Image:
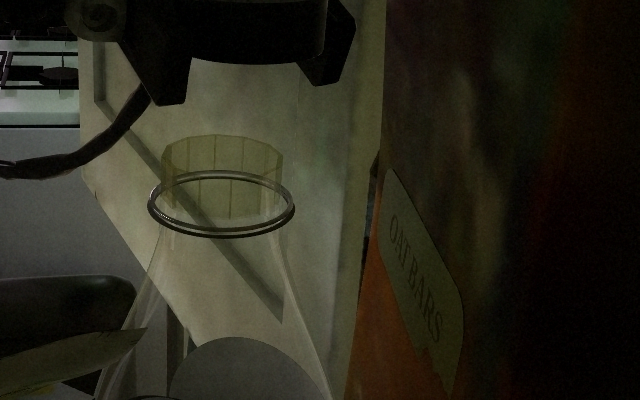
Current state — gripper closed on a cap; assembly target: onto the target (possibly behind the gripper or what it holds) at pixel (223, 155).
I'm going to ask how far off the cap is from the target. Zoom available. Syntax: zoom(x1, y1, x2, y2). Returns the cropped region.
zoom(120, 0, 420, 300)
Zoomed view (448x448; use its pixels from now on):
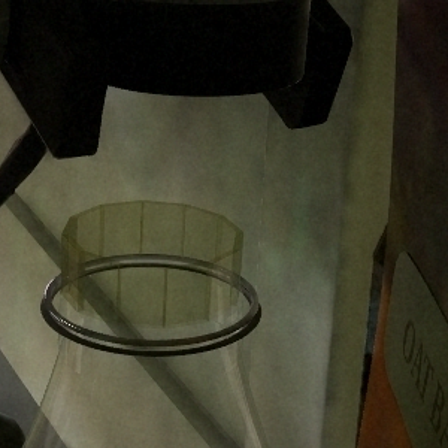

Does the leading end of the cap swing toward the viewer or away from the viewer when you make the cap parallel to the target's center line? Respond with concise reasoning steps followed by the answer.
Leading end at (194, 73)
10 mm back along its center line: (195, 15)
If it were straight, that would be at (196, 16)
The difference has a component of 0.8 px away from the viewer
At about 1.42 px/mm, that's 0.8 / 1.42 = 0.6 mm
Its back end leans asin(0.6 / 10) = 3° that way, so its leading end points toward the viewer
Answer: Away

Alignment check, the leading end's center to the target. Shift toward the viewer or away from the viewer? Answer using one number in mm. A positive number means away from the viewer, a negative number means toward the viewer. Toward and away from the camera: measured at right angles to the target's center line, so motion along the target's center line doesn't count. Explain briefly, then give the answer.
Leading end at (194, 73), target at (153, 232)
Gap along the axis ≈ 30.2 mm
Pushed straight on, it lands at (187, 233)
Its miss has a component of 0.1 px away from the viewer
Scale that way ≈ 2.08 px/mm
Offset = 0.1 / 2.08 = 0.0 mm
Answer: 0.0

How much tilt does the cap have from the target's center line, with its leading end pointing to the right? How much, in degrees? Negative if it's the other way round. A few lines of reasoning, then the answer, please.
Leading end at (194, 73)
10 mm back along its center line: (195, 15)
If it were straight, that would be at (196, 16)
The difference has a component of 0.7 px to the left
At about 5.84 px/mm, that's 0.7 / 5.84 = 0.1 mm
Its back end leans asin(0.1 / 10) = 1° that way, so its leading end points to the right
Answer: 1
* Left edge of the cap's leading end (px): (83, 69)
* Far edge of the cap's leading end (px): (193, 50)
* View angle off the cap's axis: 77 deg
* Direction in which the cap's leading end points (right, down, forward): [-0.05, 0.93, 0.36]
